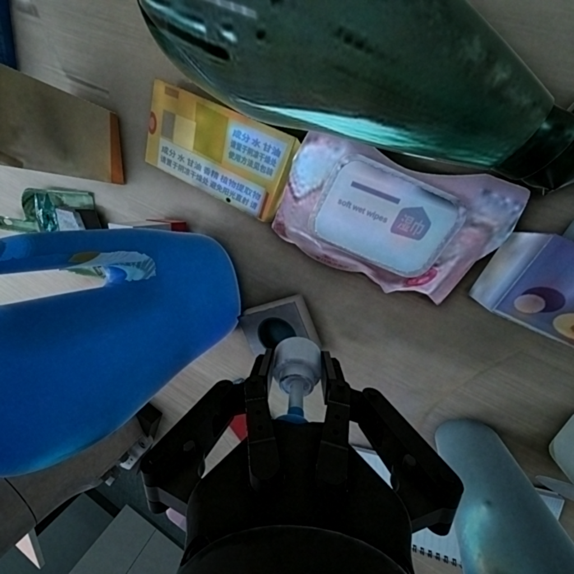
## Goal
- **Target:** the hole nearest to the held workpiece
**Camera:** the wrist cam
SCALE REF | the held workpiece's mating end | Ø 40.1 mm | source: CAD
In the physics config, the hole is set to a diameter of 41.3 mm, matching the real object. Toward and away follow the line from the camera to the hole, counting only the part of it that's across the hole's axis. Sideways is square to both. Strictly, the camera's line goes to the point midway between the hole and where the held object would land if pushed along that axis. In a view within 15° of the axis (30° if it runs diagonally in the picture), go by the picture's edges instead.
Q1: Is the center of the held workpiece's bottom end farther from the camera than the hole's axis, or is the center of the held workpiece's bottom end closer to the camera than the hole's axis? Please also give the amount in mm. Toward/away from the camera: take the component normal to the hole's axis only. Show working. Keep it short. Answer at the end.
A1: Leading end at (297, 354), hole at (276, 336)
Gap along the axis ≈ 36.0 mm
Pushed straight in, it lands at (307, 334)
Its miss has a component of 18.7 px closer to the camera
Scale that way ≈ 0.79 px/mm
Offset = 18.7 / 0.79 = 23.7 mm
Final answer: 23.7 mm closer
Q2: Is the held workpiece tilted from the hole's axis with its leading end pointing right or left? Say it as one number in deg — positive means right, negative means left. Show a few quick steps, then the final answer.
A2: Leading end at (297, 354)
50 mm back along its center line: (296, 409)
If it were straight, that would be at (276, 397)
The difference has a component of 23.8 px right
At about 1.54 px/mm, that's 23.8 / 1.54 = 15.5 mm
Its rear end leans asin(15.5 / 50) = 18° that way, so its leading end points left
Final answer: -18
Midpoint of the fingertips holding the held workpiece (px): (297, 362)
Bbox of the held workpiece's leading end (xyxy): [274, 336, 320, 371]
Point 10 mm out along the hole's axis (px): (273, 341)
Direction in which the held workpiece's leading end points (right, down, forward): [0.06, -0.46, 0.89]
